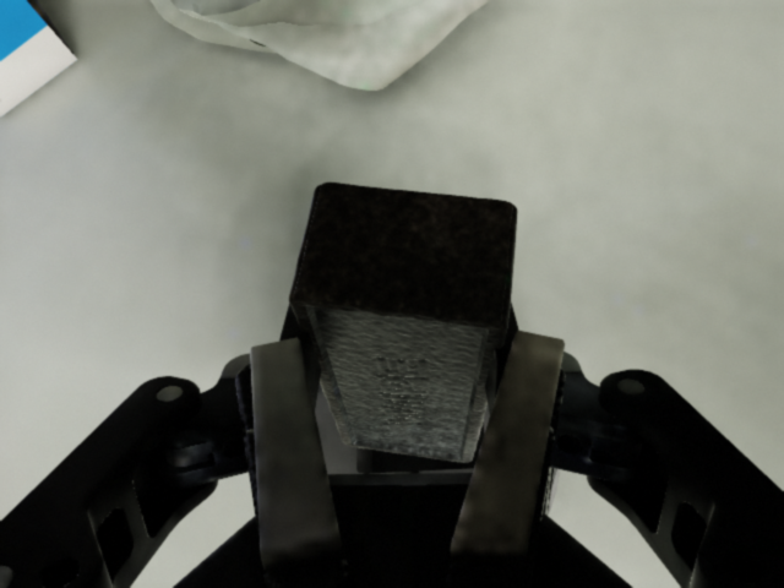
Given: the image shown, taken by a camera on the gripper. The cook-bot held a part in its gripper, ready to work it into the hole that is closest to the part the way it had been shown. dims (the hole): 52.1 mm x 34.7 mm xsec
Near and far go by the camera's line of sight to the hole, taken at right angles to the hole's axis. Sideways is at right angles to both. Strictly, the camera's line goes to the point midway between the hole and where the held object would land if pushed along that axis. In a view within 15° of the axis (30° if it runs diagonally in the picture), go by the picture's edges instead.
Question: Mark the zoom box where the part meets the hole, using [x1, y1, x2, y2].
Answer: [200, 190, 550, 540]
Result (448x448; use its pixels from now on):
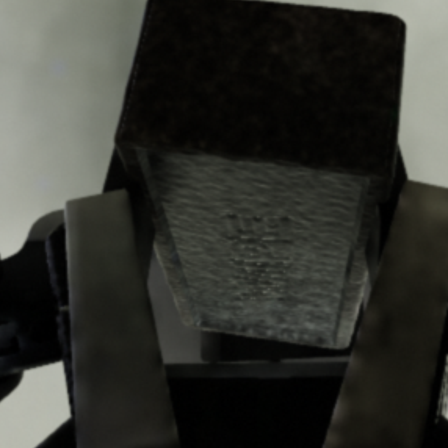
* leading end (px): (272, 287)
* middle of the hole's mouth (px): (281, 304)
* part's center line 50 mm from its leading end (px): (269, 228)
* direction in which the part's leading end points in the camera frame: [0.04, 0.45, 0.89]
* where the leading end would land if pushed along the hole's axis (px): (282, 304)
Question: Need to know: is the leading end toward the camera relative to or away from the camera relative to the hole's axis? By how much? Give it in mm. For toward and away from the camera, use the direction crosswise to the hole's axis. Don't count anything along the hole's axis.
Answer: toward, 0.2 mm
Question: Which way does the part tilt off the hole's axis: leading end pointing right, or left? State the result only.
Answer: left
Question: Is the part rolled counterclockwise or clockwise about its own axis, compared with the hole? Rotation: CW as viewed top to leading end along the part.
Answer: clockwise
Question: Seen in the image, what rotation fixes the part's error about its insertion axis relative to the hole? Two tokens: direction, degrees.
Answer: anticlockwise 9
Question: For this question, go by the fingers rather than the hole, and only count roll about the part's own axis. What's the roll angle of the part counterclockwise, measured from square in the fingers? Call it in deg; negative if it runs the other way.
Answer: -9
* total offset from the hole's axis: 0.4 mm
